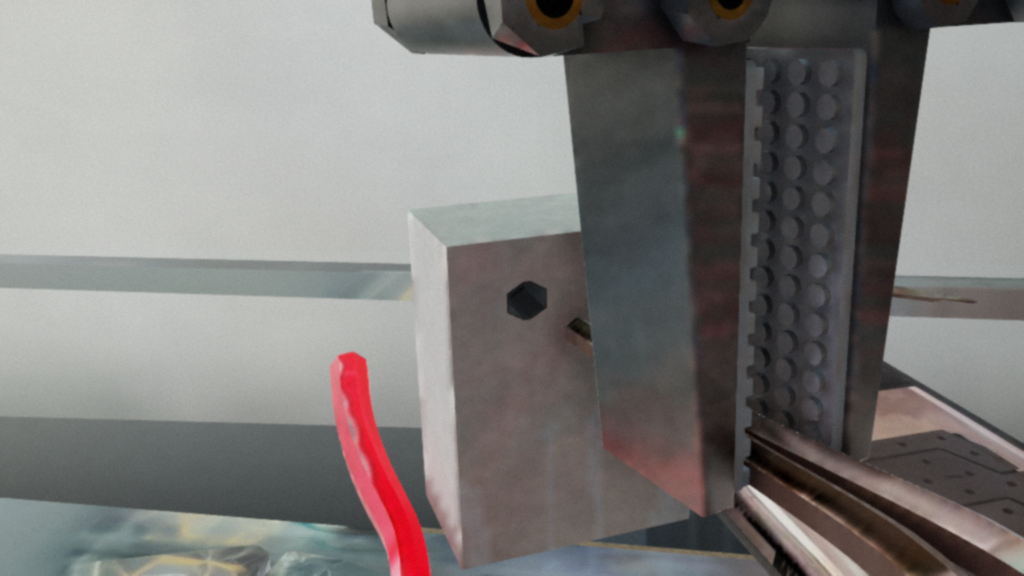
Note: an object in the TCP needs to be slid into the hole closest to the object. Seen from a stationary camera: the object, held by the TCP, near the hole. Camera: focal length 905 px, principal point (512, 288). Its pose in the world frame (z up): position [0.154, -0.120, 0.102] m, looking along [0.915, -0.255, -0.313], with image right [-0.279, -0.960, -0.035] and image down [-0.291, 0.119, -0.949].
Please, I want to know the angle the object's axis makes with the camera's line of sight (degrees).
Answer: 36°

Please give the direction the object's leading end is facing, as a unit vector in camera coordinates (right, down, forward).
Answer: [-0.43, -0.28, 0.86]

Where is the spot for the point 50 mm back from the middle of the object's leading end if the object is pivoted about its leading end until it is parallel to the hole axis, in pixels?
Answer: (723, 454)

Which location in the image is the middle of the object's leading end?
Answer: (577, 330)

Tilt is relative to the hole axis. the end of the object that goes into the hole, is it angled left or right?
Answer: left

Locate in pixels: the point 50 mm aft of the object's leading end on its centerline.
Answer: (760, 447)

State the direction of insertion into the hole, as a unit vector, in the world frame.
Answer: [1.00, 0.04, 0.00]

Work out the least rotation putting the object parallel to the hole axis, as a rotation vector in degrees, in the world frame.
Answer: [0, 0, -7]

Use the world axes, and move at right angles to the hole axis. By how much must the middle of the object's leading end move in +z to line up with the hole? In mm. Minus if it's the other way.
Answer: 6.6

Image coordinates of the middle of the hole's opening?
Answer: (527, 300)

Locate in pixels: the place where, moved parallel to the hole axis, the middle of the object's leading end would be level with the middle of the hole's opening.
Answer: (574, 328)

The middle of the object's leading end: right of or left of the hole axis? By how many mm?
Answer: right, 9.2 mm

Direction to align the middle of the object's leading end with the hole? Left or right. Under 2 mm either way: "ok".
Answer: left

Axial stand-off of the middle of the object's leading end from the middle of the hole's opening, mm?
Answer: 1.5 mm

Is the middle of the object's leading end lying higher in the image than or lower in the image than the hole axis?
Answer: lower

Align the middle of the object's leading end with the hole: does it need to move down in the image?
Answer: no
